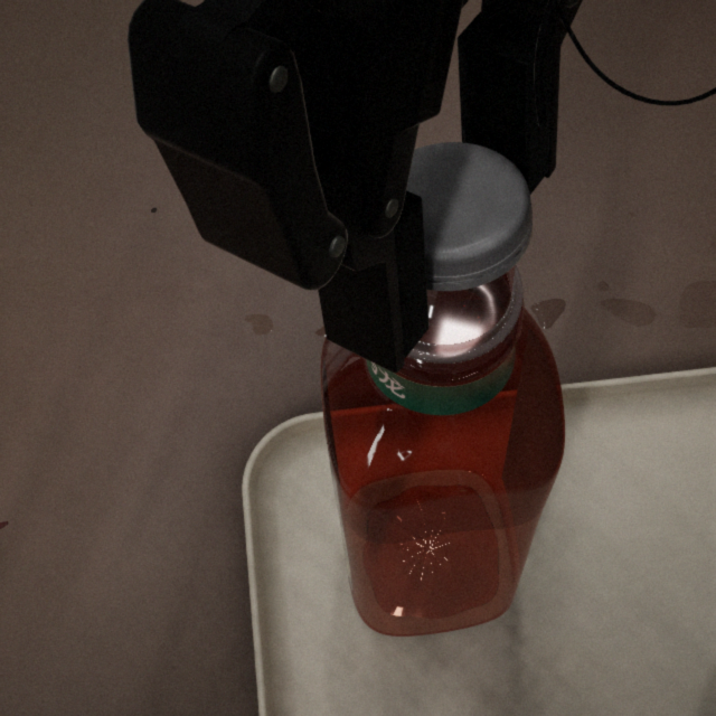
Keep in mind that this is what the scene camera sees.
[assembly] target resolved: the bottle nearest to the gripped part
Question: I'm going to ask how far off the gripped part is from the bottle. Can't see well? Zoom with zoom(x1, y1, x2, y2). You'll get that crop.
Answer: zoom(270, 110, 570, 410)
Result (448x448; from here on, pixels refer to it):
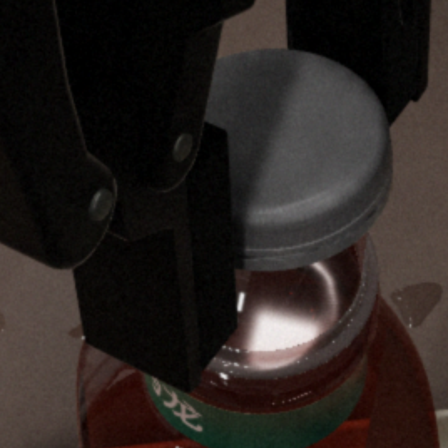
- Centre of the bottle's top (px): (261, 227)
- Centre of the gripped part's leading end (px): (270, 177)
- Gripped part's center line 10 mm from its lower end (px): (267, 136)
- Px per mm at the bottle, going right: 6.0
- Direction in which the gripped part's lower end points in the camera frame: [0.11, 0.59, 0.80]
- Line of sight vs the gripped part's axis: 42°
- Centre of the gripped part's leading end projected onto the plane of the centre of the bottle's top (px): (269, 198)
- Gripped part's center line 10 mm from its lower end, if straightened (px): (272, 144)
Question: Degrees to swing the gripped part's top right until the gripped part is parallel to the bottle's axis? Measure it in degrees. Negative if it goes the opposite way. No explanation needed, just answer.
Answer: 5
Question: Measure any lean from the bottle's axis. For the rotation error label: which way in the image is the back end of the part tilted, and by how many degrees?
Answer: Left, 5°
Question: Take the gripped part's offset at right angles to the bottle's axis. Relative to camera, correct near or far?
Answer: Near
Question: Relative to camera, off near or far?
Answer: Far
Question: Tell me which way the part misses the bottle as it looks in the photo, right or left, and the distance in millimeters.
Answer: Right, 1.0 millimeters
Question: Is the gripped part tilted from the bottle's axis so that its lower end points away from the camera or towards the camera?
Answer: Towards
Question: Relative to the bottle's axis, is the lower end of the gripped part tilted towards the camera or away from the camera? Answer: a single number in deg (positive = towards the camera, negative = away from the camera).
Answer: 10
